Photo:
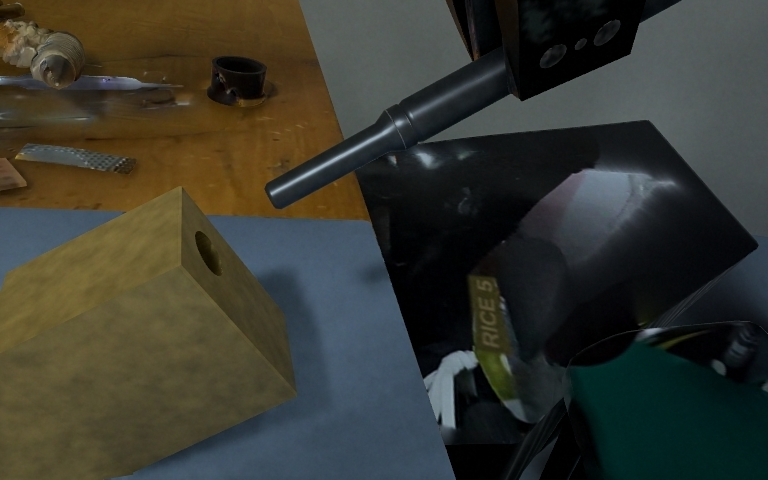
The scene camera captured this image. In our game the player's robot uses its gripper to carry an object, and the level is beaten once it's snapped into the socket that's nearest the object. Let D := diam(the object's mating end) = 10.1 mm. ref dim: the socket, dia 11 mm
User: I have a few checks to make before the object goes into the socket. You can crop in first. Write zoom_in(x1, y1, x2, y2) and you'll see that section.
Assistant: zoom_in(180, 50, 480, 350)
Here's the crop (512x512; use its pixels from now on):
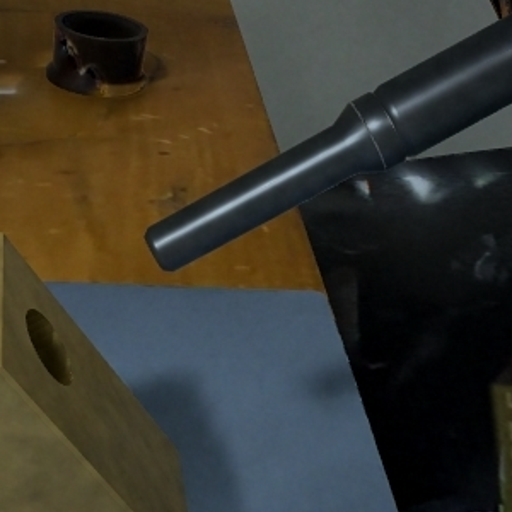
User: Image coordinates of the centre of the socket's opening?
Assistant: [49, 347]
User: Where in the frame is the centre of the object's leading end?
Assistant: [153, 253]
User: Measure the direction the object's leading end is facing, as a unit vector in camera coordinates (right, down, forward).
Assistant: [-0.88, 0.48, -0.02]
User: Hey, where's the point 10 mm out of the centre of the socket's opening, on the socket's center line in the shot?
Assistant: [118, 313]
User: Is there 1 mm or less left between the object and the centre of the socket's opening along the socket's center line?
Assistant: No
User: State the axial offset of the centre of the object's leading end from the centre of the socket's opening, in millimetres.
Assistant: 17 mm
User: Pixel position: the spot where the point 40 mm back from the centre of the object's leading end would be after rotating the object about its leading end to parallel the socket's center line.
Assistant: [436, 114]
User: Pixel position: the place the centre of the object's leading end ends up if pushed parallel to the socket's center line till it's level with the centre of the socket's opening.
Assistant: [36, 311]
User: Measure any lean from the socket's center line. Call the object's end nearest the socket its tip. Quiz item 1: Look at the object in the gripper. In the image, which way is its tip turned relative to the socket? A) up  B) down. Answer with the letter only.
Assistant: B
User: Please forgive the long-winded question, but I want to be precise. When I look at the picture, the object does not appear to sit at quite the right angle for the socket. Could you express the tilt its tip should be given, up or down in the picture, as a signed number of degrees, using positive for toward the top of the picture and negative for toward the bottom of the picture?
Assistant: +2°
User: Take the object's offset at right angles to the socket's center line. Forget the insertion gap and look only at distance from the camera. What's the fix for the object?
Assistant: Move it toward the camera.
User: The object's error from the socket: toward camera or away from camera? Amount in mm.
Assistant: Away from camera, 2 mm.
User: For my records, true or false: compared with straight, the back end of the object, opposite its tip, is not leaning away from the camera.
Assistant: False
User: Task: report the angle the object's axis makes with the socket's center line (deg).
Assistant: 7°
